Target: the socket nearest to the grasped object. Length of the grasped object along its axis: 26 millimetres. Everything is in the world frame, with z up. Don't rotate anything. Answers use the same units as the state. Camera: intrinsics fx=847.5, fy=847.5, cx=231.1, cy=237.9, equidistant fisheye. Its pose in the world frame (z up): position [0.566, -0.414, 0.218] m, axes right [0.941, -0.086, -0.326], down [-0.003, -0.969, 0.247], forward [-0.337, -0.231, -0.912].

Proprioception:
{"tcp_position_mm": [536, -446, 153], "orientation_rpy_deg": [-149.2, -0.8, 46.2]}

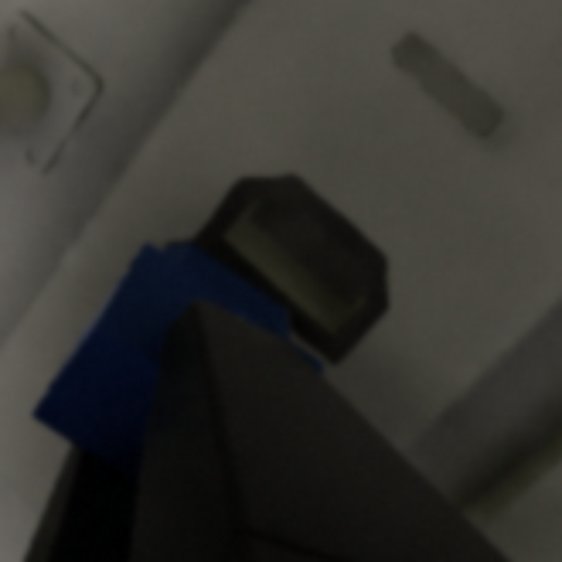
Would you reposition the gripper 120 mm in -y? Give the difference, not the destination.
[0, -120, 0]
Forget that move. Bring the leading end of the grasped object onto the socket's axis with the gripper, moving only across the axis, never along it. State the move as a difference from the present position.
[6, 1, 0]
